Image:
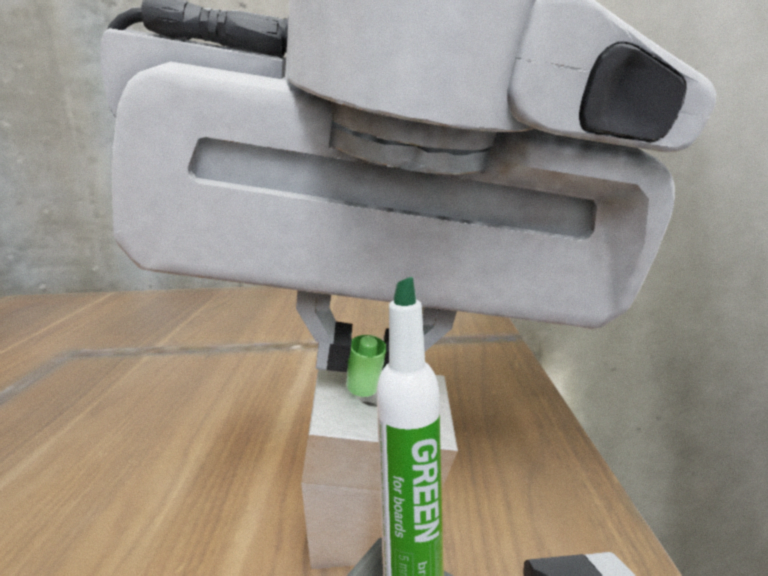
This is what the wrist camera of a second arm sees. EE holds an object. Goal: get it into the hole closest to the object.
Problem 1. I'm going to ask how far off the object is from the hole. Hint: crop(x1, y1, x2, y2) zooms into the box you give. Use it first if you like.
crop(310, 310, 430, 430)
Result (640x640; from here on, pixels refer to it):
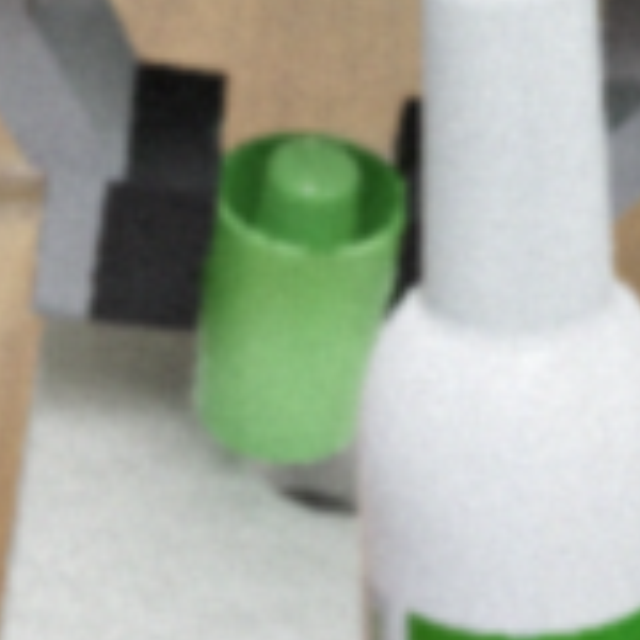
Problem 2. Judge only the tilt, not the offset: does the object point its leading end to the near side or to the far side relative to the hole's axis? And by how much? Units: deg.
Near side, 1°
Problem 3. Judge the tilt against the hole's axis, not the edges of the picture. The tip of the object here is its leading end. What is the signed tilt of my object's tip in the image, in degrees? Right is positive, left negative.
3°
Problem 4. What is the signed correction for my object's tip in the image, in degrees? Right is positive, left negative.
-3°
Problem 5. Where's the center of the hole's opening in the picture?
[336, 439]
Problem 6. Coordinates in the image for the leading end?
[280, 403]
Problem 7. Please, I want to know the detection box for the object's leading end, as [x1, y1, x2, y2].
[193, 345, 365, 465]
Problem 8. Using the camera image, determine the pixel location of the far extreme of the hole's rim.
[351, 371]
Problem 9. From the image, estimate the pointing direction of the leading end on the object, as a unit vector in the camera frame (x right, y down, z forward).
[-0.13, 0.85, 0.50]
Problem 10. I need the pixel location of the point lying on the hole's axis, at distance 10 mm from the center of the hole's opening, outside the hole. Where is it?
[355, 359]
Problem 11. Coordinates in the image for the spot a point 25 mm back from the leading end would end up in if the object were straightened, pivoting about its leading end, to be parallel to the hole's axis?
[327, 191]
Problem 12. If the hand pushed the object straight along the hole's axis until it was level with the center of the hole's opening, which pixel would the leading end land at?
[273, 434]
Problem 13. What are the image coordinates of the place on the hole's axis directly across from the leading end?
[343, 409]
